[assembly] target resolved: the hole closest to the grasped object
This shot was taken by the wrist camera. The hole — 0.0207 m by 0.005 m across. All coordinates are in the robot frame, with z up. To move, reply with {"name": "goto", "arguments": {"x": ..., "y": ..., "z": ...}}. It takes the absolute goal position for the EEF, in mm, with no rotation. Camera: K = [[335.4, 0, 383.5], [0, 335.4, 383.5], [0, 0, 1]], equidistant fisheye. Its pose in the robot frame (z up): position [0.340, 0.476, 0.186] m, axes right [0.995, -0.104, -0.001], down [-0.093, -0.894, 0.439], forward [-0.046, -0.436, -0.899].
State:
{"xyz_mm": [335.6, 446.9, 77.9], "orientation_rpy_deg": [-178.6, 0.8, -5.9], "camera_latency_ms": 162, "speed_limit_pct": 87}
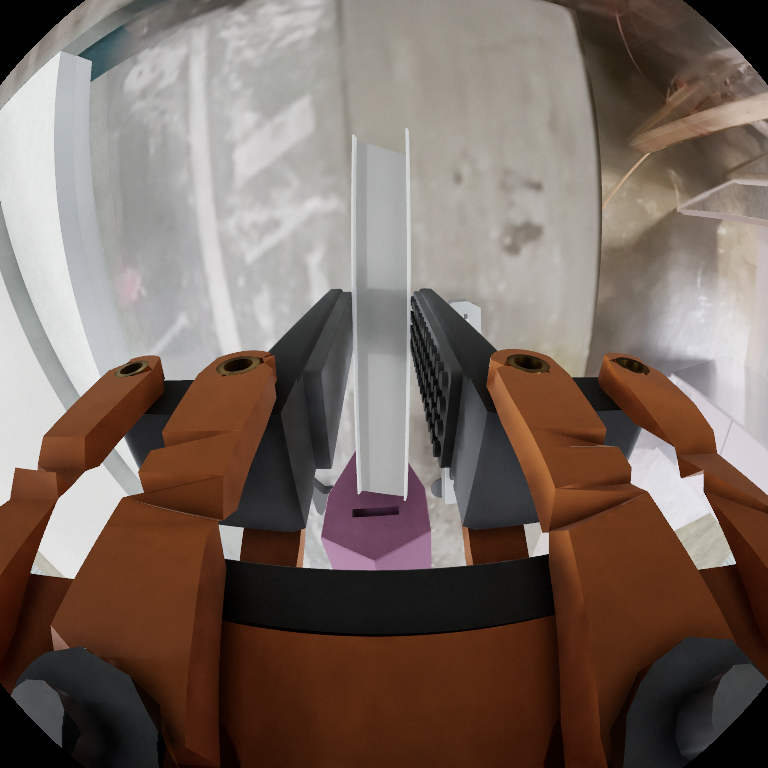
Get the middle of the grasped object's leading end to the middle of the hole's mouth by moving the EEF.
{"name": "goto", "arguments": {"x": 330.7, "y": 431.3, "z": 72.7}}
